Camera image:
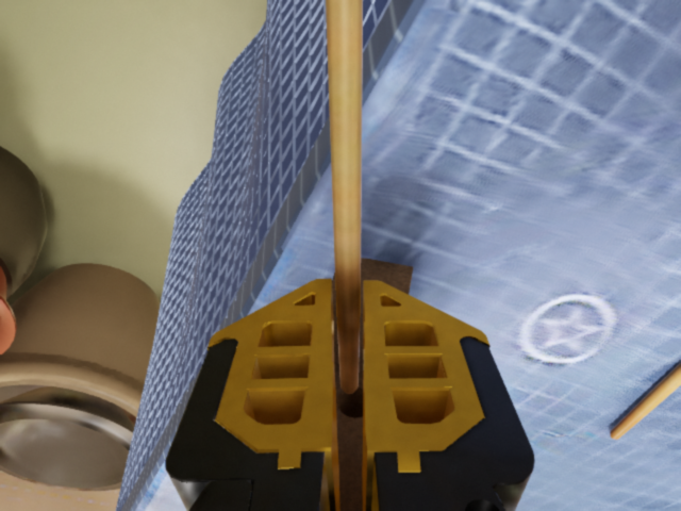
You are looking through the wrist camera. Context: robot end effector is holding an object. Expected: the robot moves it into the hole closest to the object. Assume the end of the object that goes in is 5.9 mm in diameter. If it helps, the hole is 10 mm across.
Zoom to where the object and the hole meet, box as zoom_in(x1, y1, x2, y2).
zoom_in(260, 300, 400, 440)
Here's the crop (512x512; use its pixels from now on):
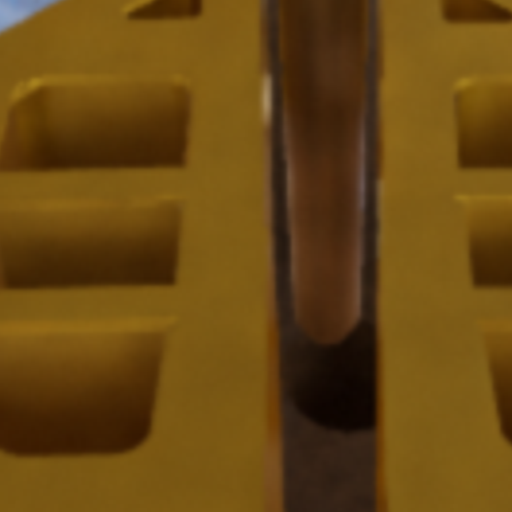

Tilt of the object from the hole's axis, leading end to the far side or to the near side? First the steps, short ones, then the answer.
Leading end at (327, 330)
30 mm back along its center line: (323, 38)
If it were straight, that would be at (354, 92)
The difference has a component of 54.1 px to the far side
At about 11.7 px/mm, that's 54.1 / 11.7 = 4.6 mm
Its rear end leans asin(4.6 / 30) = 9° that way, so its leading end points to the near side
So: near side

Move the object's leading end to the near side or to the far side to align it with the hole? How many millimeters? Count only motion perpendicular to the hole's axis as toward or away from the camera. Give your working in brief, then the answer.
Leading end at (327, 330), hole at (346, 374)
Gap along the axis ≈ 6.8 mm
Pushed straight in, it lands at (322, 376)
Its miss has a component of 5.9 px to the near side
Scale that way ≈ 11.26 px/mm
Offset = 5.9 / 11.26 = 0.5 mm
So: 0.5 mm to the far side

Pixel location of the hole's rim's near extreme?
(339, 432)

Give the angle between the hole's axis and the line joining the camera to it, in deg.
31

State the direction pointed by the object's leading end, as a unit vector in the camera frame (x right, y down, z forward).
[0.02, 0.79, 0.61]
